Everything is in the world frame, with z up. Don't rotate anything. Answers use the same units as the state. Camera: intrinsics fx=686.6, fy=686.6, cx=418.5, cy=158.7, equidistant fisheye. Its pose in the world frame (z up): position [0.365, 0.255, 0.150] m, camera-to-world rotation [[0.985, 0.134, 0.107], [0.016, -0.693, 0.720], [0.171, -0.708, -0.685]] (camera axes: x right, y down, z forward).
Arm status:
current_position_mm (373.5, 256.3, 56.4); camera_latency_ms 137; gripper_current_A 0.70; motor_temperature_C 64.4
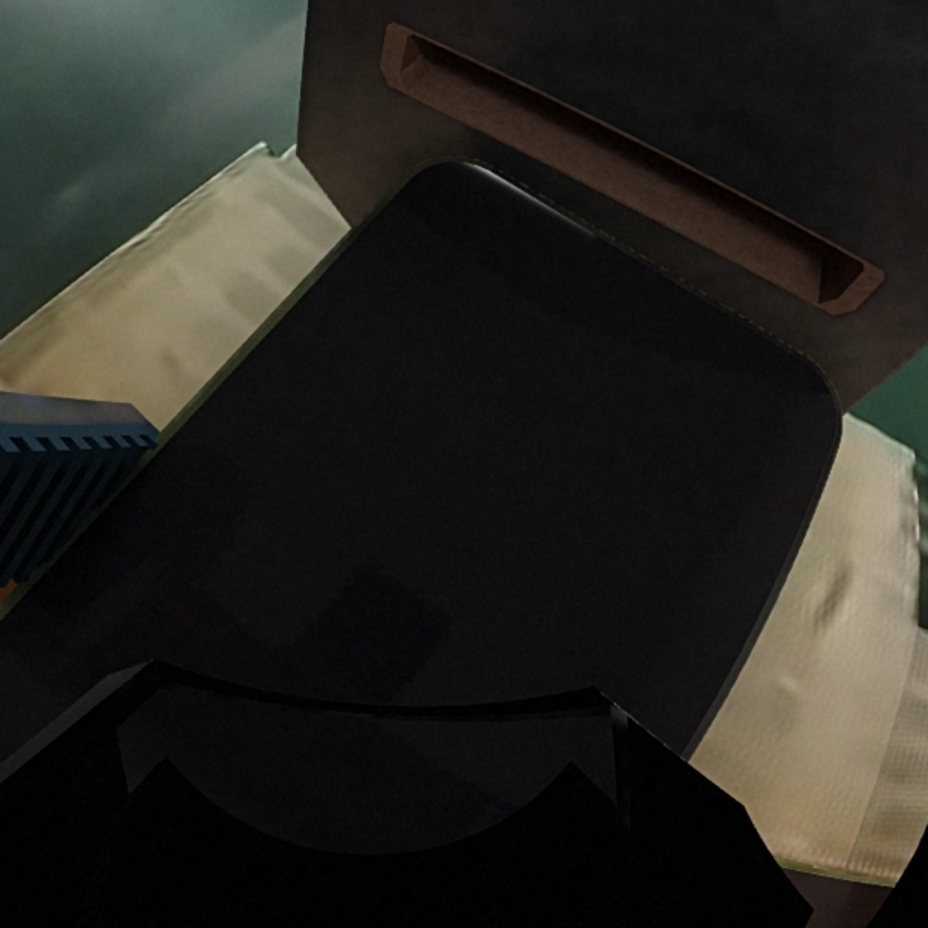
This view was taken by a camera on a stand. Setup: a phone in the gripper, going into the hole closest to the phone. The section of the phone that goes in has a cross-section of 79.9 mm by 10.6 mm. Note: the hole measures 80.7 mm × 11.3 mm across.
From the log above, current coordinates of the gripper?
(373.5, 256.3, 56.4)
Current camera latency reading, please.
137 ms
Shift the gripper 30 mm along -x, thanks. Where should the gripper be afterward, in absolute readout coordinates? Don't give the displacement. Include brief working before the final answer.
Now at (373.5, 256.3, 56.4)
Move by (-30.0, 0.0, 0.0)
x: 373.5 - 30.0 = 343.5
y: 256.3 + 0.0 = 256.3
z: 56.4 + 0.0 = 56.4
=> (343.5, 256.3, 56.4)
